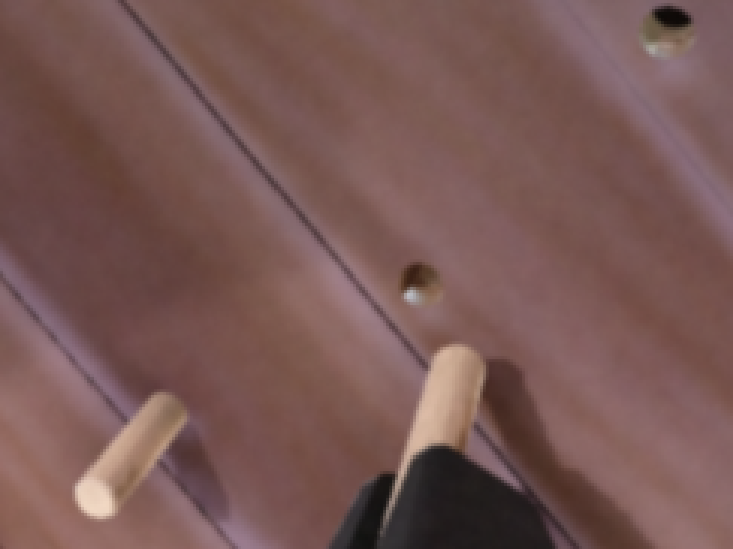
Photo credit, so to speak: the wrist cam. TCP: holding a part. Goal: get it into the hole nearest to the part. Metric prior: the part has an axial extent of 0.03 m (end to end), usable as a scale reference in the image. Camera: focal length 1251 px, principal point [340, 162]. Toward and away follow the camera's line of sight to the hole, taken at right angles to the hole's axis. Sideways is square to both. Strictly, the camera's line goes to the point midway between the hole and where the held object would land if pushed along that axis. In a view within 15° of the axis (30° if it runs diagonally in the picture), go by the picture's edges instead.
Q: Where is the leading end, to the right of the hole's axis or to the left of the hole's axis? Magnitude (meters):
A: Right, 0.0077 m
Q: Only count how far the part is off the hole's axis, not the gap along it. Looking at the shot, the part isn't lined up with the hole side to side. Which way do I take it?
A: Left
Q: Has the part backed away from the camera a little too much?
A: Yes
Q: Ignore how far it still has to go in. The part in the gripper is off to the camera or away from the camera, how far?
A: Away from the camera, 1.4 mm.
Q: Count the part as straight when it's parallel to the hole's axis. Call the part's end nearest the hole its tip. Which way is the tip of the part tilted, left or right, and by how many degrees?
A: Left, 6 degrees
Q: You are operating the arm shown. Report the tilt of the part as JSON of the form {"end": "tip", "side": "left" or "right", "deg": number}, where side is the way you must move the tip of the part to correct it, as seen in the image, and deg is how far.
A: {"end": "tip", "side": "right", "deg": 6}
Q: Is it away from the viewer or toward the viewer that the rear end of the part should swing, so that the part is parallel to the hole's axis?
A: Toward
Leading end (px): [460, 362]
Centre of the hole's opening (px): [421, 285]
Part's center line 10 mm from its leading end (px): [443, 423]
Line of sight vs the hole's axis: 30 deg
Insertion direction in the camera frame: [0.31, -0.35, 0.88]
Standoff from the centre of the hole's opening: 0.0083 m
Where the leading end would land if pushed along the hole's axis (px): [476, 326]
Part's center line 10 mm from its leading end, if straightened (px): [438, 410]
